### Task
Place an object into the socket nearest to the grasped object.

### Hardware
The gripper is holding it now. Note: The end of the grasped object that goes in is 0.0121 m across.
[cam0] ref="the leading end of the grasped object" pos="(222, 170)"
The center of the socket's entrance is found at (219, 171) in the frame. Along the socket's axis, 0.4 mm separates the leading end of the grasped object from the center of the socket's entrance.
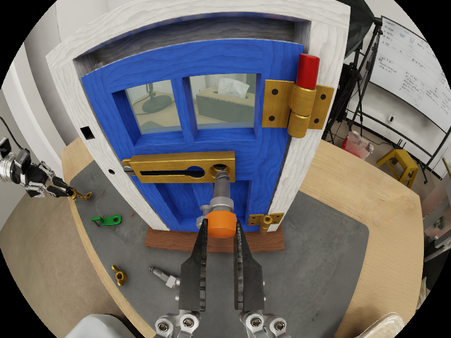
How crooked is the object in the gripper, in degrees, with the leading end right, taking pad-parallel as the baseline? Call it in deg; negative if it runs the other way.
1
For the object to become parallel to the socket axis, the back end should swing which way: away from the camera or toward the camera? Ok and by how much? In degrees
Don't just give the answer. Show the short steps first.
Leading end at (222, 170)
50 mm back along its center line: (221, 226)
If it were straight, that would be at (221, 226)
The difference has a component of 0.0 px away from the camera
At about 0.57 px/mm, that's 0.0 / 0.57 = 0.0 mm
Its back end leans asin(0.0 / 50) = 0° that way
Final answer: 0°
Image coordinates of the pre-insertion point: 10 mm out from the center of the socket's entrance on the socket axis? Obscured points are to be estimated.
(219, 180)
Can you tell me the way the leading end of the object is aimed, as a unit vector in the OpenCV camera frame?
[0.01, -0.74, 0.68]
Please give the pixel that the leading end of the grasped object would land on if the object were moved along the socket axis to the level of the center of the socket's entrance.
(222, 169)
